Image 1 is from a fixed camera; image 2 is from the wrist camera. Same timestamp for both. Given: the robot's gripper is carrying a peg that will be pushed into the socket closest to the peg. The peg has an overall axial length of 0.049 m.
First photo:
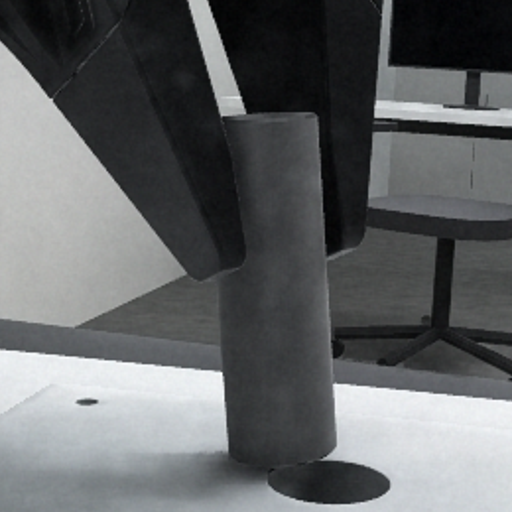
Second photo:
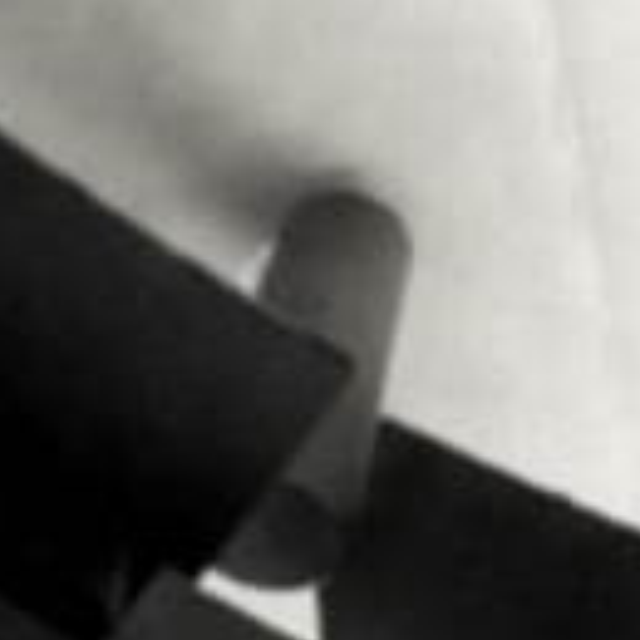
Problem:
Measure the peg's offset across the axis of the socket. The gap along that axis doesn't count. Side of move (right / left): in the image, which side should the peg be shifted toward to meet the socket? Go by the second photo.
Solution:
Left
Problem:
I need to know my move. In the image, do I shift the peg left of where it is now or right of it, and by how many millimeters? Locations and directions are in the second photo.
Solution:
Left of it, 3 mm
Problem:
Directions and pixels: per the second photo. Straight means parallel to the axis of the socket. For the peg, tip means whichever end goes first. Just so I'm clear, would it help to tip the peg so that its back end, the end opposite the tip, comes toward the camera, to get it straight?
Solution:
No
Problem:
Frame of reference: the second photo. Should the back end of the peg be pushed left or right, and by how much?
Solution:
Right, 4°
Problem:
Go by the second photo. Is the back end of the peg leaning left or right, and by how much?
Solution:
Left, 4°
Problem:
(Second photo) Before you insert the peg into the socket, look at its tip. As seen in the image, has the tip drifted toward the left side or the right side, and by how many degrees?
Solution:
The right side, 4 degrees
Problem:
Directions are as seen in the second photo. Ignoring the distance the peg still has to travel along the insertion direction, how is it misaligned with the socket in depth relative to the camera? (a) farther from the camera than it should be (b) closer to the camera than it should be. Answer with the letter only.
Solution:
b
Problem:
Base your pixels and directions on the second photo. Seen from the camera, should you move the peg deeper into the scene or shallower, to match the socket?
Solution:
Deeper
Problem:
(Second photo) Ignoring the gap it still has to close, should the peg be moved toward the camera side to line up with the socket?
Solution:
No
